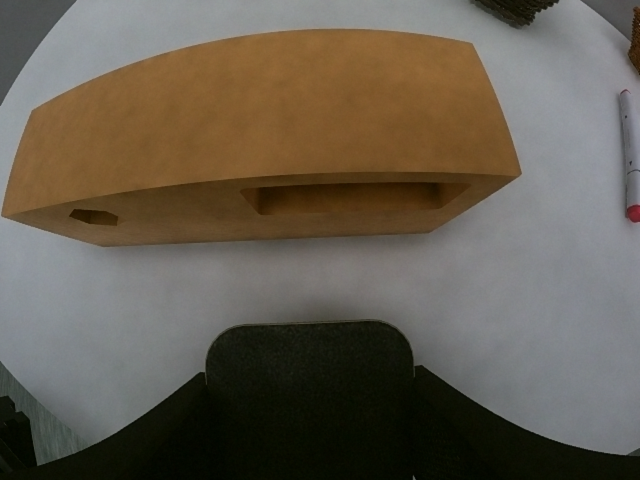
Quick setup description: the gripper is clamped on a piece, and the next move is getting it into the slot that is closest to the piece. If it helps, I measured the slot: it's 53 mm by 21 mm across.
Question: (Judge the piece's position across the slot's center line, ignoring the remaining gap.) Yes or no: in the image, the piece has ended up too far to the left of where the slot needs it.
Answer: Yes
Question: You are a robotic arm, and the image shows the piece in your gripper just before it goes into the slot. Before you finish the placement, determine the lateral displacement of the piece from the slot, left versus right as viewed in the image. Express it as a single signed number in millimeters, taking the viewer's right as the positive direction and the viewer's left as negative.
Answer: -14.0 mm
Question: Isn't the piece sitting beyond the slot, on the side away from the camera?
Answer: Yes
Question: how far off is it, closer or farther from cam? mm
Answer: farther, 8.8 mm
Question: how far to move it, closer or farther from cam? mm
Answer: closer, 8.8 mm
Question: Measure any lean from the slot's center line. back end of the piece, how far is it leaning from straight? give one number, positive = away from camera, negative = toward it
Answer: -4°
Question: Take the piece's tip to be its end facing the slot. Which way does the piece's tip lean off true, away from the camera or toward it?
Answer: Away
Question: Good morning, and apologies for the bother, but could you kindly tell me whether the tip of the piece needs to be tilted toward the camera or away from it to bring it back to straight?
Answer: Toward
